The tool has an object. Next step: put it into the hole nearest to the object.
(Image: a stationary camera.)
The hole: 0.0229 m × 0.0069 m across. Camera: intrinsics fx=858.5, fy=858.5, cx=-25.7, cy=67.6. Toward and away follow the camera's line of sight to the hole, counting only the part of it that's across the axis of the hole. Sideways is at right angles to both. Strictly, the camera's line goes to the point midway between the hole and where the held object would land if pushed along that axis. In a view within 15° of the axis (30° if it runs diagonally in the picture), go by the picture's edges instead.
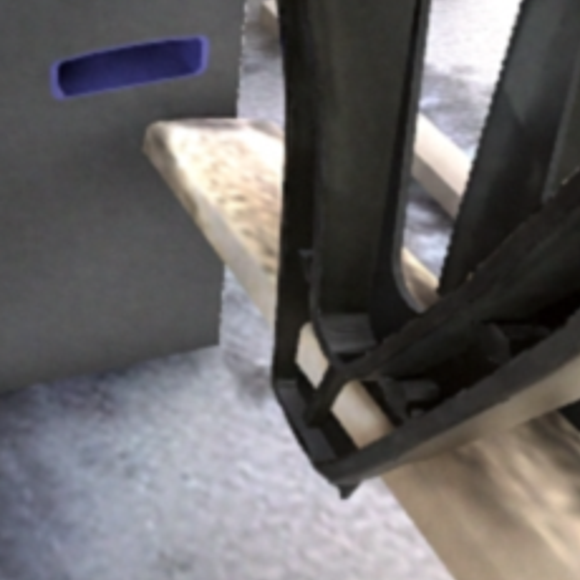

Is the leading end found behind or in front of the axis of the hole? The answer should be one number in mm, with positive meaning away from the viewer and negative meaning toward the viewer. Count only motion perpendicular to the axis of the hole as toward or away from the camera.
16.2
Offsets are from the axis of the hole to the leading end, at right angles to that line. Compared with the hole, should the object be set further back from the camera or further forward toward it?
Further forward
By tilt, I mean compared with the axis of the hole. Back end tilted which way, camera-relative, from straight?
Toward the camera.
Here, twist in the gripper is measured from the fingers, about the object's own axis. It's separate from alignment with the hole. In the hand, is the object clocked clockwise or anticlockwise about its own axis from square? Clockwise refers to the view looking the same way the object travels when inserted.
anticlockwise
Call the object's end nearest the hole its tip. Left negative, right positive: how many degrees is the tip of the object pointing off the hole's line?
-2.9°
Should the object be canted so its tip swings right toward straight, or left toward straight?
Right
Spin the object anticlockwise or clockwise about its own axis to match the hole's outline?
anticlockwise
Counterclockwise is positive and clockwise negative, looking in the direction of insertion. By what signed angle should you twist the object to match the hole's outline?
+11.6°
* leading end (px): (209, 135)
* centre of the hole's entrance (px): (130, 65)
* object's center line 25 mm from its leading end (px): (293, 230)
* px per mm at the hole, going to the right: 6.6
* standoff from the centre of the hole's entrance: 4.9 mm
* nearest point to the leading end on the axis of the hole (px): (141, 81)
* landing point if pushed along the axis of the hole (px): (196, 118)
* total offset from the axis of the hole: 16.5 mm
